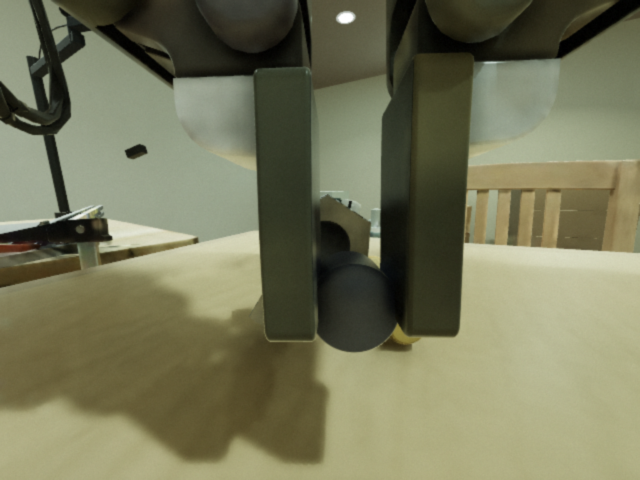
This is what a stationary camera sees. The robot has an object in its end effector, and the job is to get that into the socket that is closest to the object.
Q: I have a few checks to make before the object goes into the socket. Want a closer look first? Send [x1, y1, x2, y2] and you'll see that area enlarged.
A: [260, 200, 410, 350]
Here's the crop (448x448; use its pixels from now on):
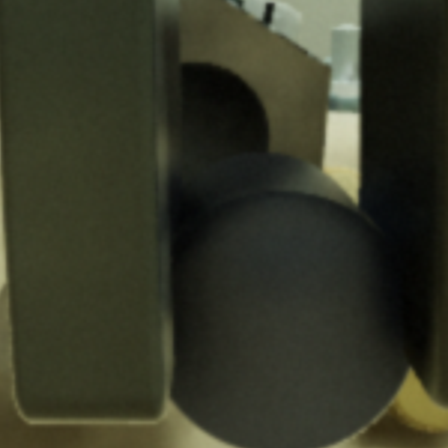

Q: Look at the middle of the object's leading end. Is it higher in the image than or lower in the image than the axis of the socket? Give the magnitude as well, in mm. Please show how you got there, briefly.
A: Leading end at (261, 255), socket at (193, 137)
Gap along the axis ≈ 27.8 mm
Pushed straight in, it lands at (238, 163)
Its miss has a component of 25.9 px toward the bottom of the picture
Scale that way ≈ 8.81 px/mm
Offset = 25.9 / 8.81 = 2.9 mm
Final answer: Lower, 2.9 mm

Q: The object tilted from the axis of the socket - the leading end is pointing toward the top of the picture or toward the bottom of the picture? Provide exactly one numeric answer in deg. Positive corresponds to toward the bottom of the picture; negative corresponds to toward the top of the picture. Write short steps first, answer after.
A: Leading end at (261, 255)
10 mm back along its center line: (274, 301)
If it were straight, that would be at (275, 315)
The difference has a component of 13.5 px toward the top of the picture
At about 15.11 px/mm, that's 13.5 / 15.11 = 0.9 mm
Its tail end leans asin(0.9 / 10) = 5° that way, so its leading end points toward the bottom of the picture
Final answer: +5
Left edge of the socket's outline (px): (117, 137)
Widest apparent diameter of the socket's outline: 152 px
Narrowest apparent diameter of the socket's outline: 147 px
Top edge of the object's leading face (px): (262, 151)
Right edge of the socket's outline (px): (269, 137)
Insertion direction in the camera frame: [0.02, -0.19, 0.98]
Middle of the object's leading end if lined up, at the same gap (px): (194, 217)
